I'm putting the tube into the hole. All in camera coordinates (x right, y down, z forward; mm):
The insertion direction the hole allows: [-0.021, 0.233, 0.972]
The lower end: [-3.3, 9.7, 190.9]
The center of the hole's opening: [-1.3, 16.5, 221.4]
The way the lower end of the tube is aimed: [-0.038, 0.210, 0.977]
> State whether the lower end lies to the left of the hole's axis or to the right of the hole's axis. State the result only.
Left
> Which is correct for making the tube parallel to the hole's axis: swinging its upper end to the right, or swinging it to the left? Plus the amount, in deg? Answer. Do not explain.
Left, 1.0 deg
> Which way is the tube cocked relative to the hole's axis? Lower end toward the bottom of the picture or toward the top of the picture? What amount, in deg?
Up, 1.4 deg
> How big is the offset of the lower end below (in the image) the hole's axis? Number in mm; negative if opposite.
+0.5
